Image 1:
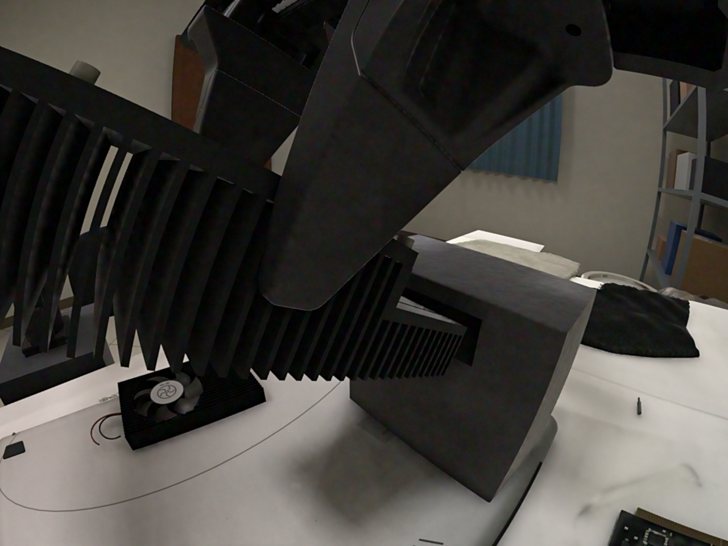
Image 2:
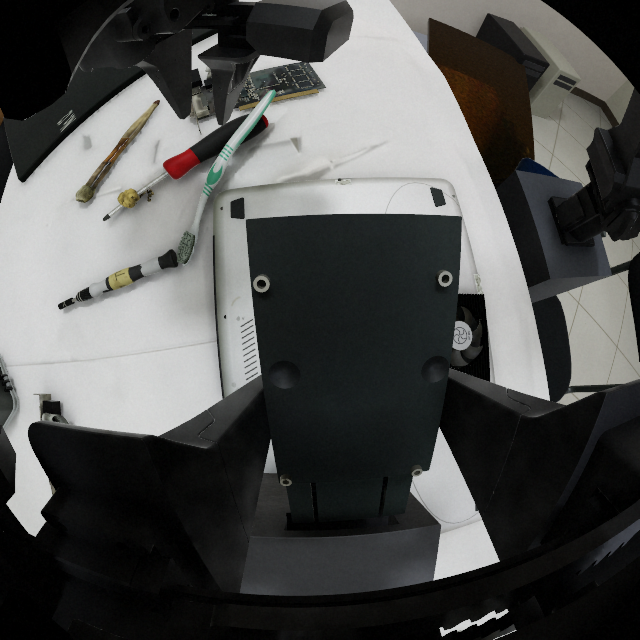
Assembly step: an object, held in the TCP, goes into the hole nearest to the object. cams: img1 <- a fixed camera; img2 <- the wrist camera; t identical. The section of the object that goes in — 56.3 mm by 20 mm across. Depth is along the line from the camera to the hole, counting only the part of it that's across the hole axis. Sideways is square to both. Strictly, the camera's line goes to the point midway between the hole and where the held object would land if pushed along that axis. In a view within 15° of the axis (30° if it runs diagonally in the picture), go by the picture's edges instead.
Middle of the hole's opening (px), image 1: [419, 316]
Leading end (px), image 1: [399, 322]
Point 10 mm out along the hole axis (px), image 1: [403, 324]
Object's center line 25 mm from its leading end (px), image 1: [361, 313]
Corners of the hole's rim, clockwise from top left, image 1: [375, 273], [482, 319], [471, 367], [373, 314]
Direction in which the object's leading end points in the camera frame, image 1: [0.62, 0.24, 0.74]
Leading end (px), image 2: [347, 505]
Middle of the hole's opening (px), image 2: [340, 520]
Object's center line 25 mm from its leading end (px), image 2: [348, 474]
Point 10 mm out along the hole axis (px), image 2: [340, 503]
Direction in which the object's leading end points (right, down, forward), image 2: [0.04, 0.94, 0.33]
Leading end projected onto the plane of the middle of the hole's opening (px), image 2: [347, 518]
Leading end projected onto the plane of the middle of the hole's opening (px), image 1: [413, 316]
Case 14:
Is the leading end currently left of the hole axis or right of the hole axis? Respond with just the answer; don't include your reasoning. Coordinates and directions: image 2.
Right
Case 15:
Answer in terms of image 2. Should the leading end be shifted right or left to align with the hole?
Left
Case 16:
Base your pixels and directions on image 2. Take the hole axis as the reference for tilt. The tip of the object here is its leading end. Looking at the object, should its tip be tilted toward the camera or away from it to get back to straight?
toward
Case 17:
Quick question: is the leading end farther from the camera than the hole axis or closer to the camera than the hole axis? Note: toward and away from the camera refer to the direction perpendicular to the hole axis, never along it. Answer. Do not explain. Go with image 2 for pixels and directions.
Farther
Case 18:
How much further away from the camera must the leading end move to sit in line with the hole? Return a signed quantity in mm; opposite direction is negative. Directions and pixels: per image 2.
-2
